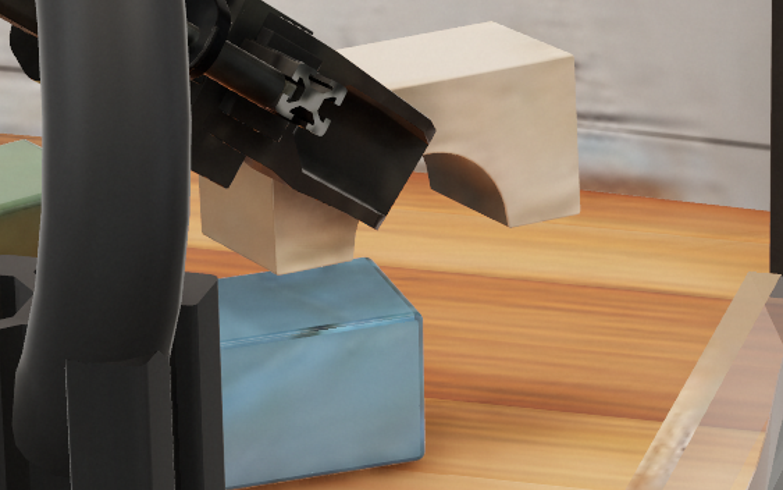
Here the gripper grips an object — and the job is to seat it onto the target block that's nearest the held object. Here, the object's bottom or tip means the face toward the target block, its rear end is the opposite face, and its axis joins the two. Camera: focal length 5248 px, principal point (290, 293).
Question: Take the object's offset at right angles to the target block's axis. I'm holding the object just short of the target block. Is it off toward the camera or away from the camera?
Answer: It's off away from the camera.

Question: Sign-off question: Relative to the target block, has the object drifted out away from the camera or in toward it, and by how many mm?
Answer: Out away from the camera, 9.1 mm

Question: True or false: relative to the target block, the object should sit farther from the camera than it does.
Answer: False

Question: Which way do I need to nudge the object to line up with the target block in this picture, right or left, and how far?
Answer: Left, 28.1 mm

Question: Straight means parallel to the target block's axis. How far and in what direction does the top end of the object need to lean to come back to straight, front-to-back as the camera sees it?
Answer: 5° toward the camera

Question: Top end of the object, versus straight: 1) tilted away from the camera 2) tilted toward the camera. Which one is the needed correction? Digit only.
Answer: 2
